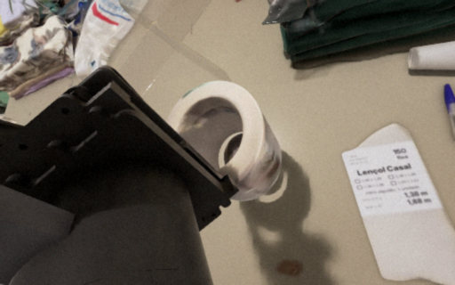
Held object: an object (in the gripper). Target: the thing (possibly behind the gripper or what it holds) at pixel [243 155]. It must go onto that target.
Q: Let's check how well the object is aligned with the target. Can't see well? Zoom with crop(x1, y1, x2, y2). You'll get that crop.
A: crop(160, 70, 300, 210)
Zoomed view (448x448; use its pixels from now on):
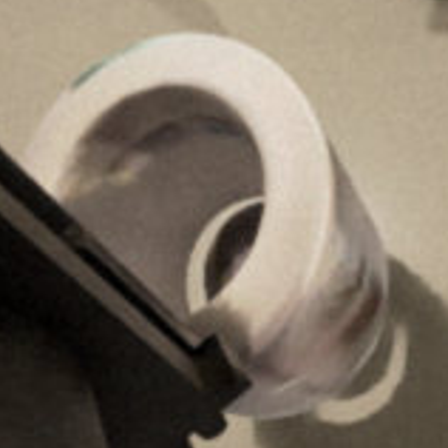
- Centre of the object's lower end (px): (260, 278)
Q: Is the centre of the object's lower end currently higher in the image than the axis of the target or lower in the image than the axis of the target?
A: Lower
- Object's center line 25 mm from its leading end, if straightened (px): (244, 267)
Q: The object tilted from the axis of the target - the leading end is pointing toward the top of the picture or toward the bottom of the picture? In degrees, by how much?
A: 4° down
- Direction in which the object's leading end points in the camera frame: [0.38, 0.32, 0.87]
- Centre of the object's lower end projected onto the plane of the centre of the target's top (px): (263, 280)
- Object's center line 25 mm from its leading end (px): (241, 263)
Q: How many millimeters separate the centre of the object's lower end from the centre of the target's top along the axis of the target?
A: Hard to tell from this far: about 0 to 11 mm. A closer look would settle it.
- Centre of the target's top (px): (266, 272)
